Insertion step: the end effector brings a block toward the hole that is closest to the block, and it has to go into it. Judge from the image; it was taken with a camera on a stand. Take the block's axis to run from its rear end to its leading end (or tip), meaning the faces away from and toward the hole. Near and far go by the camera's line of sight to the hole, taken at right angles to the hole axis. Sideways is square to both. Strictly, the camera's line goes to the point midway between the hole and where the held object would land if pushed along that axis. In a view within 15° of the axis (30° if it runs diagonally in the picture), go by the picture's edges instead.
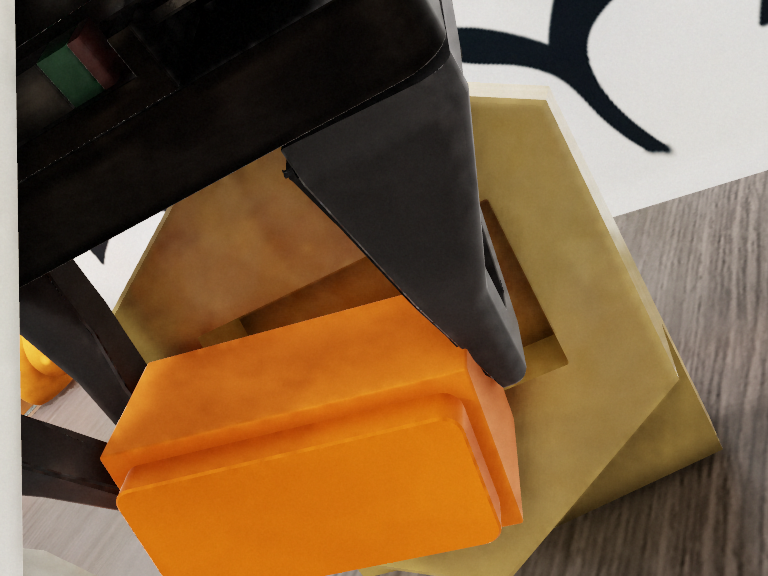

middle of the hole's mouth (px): [376, 350]
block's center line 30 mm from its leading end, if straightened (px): [287, 462]
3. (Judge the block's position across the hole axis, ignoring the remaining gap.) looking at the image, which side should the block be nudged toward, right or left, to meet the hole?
right
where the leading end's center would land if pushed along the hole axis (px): [339, 377]
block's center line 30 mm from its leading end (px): [310, 498]
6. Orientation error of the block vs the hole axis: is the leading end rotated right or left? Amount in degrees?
left, 12°
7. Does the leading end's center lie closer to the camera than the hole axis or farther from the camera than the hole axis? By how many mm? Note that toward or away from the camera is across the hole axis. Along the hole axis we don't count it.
farther, 9.4 mm
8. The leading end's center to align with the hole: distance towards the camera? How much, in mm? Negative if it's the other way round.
9.4
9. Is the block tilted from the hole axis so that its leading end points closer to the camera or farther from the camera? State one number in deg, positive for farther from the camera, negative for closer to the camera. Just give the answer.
-9
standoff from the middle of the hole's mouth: 6.7 mm
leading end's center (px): [331, 390]
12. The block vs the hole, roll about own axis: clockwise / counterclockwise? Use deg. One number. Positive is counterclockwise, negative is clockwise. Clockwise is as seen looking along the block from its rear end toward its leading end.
-10
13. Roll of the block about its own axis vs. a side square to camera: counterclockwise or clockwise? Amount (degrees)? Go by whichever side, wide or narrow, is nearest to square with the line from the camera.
counterclockwise, 30°
